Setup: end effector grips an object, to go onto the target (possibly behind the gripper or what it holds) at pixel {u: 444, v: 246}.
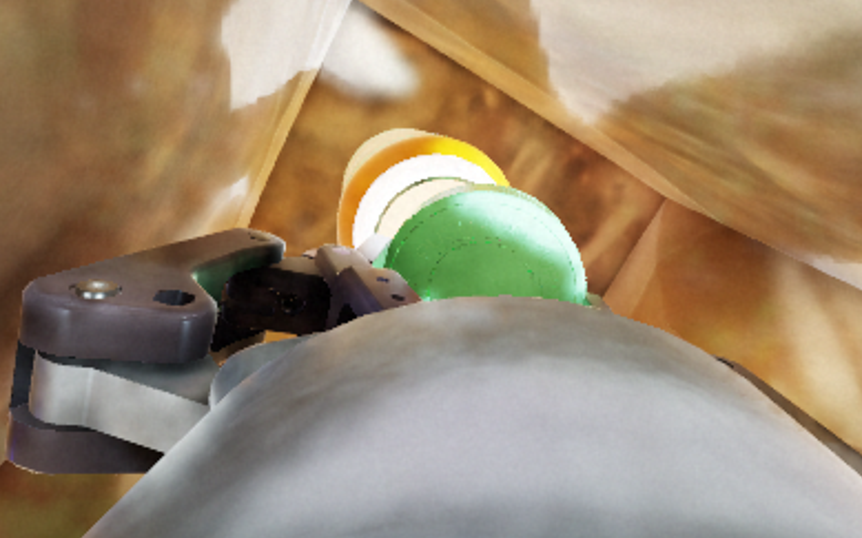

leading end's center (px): (481, 277)
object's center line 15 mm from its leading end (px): (481, 291)
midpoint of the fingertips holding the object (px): (479, 287)
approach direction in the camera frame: [-0.22, -0.22, 0.95]
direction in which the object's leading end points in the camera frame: [0.01, -0.24, 0.97]
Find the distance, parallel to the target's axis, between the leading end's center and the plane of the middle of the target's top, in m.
Can't tell exactly at this size: about 0.027 to 0.049 m. A closer look would help.
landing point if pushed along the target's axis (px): (464, 254)
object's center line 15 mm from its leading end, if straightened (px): (491, 290)
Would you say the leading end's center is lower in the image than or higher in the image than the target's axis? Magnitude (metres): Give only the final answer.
lower, 0.004 m
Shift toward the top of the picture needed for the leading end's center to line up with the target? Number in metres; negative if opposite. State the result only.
0.004
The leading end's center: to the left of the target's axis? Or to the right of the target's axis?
right
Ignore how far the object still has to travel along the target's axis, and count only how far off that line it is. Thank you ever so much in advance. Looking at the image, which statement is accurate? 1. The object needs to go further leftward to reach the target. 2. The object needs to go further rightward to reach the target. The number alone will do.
1
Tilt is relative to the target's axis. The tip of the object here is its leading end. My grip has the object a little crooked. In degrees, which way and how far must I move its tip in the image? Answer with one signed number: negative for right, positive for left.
13.5°
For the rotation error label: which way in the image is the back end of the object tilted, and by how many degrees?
Left, 13.5°
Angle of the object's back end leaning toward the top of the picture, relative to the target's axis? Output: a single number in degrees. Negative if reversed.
-0.8
